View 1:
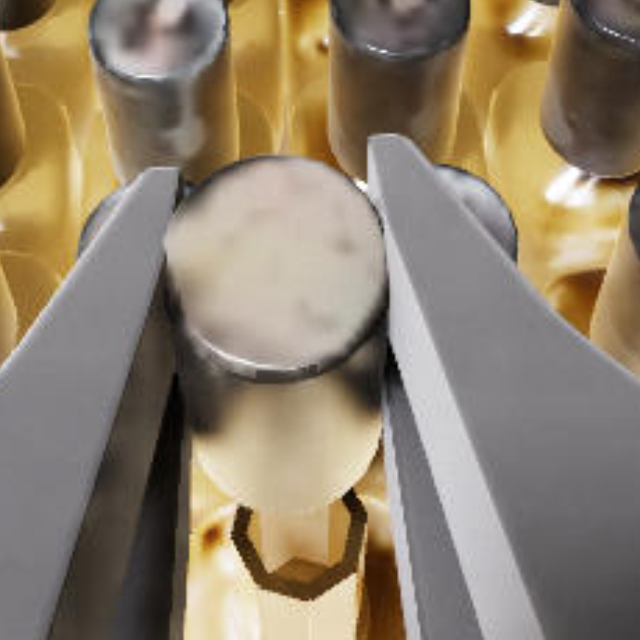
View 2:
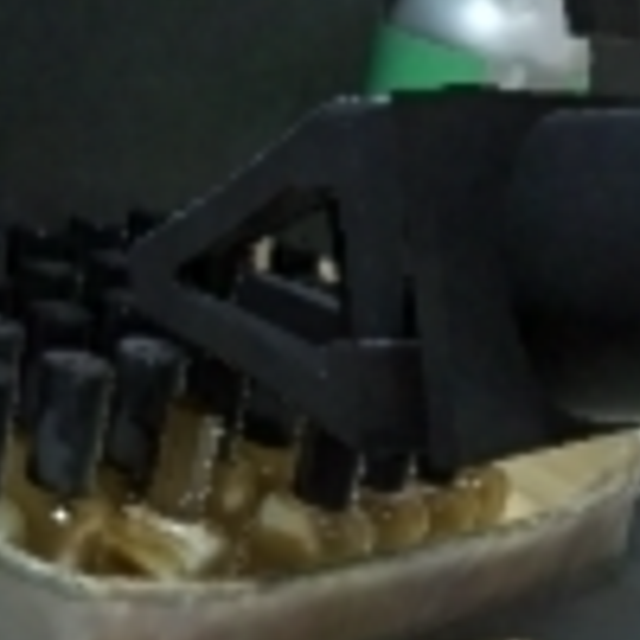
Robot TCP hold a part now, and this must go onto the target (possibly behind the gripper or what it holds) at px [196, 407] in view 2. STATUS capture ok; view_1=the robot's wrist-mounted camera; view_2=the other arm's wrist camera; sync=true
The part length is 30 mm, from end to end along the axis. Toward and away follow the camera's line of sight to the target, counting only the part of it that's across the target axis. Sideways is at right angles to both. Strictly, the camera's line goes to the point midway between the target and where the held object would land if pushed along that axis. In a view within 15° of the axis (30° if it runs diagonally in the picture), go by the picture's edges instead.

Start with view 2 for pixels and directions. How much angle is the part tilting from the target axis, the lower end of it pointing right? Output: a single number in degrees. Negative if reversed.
-1
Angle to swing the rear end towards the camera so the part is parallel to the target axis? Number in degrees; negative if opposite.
-1
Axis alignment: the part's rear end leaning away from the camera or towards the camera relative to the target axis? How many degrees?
1° towards
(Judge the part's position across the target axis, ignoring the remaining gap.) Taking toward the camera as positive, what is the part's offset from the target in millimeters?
-1.8 mm
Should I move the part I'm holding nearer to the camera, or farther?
I should move it nearer.
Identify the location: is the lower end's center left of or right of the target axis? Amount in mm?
4.0 mm left
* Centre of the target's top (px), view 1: (298, 525)
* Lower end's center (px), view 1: (285, 413)
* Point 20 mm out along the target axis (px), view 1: (296, 440)
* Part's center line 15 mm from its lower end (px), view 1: (281, 341)
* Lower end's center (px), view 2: (189, 342)
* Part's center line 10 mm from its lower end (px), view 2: (198, 299)
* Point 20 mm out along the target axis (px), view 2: (212, 321)
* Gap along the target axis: 13.7 mm
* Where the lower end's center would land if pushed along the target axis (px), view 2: (178, 400)
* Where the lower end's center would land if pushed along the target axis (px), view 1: (287, 471)
